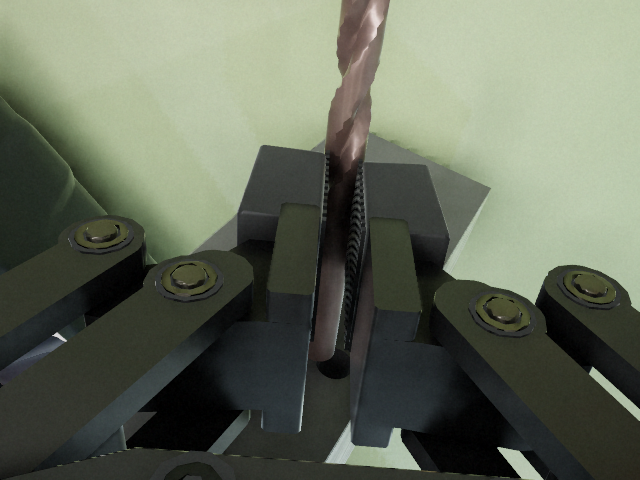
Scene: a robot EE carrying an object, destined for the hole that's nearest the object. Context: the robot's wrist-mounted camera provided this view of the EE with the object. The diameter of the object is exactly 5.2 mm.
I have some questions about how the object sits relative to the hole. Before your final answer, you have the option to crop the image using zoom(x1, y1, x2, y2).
zoom(240, 200, 440, 400)
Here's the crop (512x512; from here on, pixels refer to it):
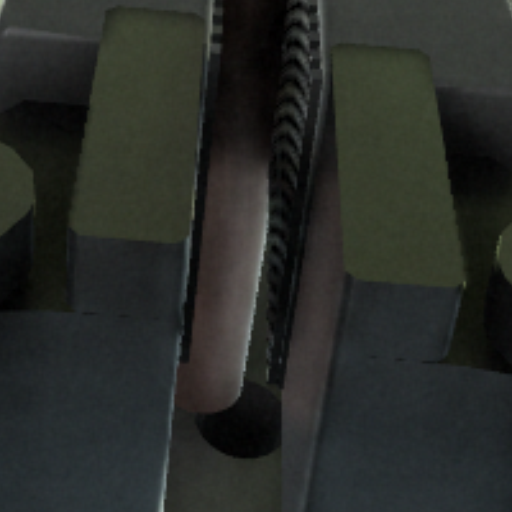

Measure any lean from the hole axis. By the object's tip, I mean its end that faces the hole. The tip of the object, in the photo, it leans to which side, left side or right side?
right

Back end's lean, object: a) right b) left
b

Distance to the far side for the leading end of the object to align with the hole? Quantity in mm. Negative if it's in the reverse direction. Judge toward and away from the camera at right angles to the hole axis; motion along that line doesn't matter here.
-0.3

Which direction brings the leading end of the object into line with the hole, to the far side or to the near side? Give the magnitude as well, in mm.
near side, 0.3 mm

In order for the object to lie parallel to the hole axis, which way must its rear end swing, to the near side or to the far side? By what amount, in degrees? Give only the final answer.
near side, 7 deg

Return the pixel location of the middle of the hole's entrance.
[241, 417]

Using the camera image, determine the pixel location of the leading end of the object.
[200, 382]

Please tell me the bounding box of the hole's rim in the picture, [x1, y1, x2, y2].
[194, 378, 288, 458]

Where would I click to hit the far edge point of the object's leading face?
[209, 354]

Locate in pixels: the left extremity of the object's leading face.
[159, 373]

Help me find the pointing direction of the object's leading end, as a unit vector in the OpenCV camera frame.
[-0.10, 0.82, 0.56]

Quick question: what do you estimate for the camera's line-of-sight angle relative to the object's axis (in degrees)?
45 deg

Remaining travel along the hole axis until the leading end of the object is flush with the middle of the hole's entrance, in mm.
1.8 mm

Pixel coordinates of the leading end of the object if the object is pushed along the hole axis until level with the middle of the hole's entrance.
[195, 399]

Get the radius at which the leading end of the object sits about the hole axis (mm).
3.1 mm
